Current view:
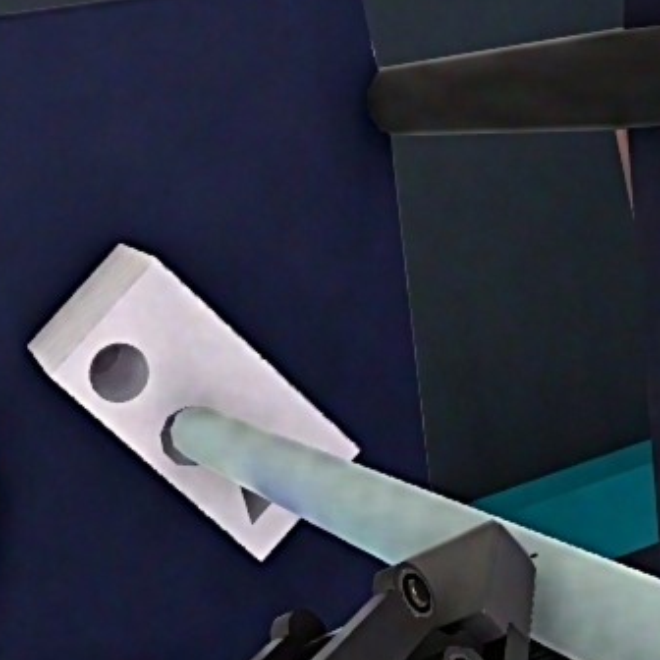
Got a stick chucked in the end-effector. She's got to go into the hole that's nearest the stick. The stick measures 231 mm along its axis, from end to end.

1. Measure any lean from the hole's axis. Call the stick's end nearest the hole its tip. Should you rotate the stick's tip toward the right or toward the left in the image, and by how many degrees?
Toward the right, 4.4°
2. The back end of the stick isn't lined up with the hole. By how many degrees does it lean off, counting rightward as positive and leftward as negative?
+4.4°
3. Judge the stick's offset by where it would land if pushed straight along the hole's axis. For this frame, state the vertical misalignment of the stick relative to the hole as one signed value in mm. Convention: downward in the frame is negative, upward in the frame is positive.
+2.7 mm
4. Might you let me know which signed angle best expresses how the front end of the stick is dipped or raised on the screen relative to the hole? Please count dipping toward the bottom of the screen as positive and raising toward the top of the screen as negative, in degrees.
+4.1°
